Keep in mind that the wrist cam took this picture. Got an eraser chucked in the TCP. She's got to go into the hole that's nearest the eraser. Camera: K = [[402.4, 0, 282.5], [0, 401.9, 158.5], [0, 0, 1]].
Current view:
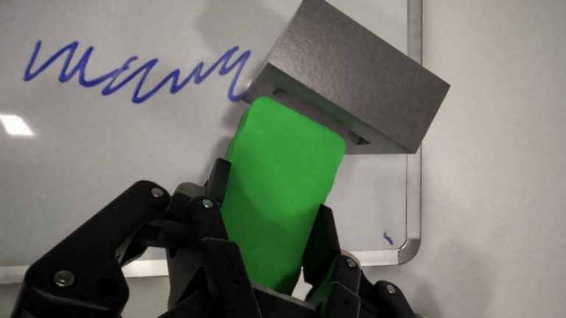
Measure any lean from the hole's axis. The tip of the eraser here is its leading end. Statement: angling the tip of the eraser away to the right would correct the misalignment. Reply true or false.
true

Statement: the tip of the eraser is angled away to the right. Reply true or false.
false

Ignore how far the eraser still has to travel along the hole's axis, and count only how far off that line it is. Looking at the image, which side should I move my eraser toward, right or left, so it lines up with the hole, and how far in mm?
Right, 10 mm

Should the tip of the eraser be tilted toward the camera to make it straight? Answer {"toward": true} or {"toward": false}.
{"toward": true}

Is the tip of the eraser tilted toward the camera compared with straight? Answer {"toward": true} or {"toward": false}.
{"toward": false}

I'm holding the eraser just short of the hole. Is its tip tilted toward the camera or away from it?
Away from the camera.

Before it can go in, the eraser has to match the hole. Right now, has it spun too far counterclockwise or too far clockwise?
clockwise

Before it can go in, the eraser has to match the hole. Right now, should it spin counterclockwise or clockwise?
counterclockwise

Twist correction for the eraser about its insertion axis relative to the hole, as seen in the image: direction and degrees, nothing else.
counterclockwise 3.2°
